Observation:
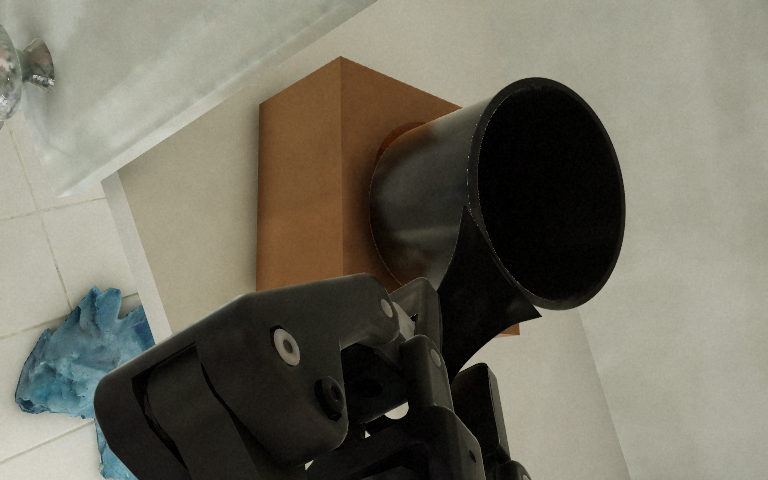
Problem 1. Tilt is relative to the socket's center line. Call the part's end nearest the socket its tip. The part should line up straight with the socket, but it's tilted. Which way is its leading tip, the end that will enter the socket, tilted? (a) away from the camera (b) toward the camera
a
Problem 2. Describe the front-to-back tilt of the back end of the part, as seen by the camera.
Leaning toward the camera
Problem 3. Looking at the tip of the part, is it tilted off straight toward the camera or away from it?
Away
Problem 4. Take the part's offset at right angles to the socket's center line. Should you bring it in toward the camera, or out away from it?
Out away from it
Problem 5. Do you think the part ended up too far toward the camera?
Yes
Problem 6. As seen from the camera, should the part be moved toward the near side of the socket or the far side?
far
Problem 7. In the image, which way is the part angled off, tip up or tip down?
Tip up
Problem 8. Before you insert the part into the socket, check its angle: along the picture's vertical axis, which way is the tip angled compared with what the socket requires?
Up
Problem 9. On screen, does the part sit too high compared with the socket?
No
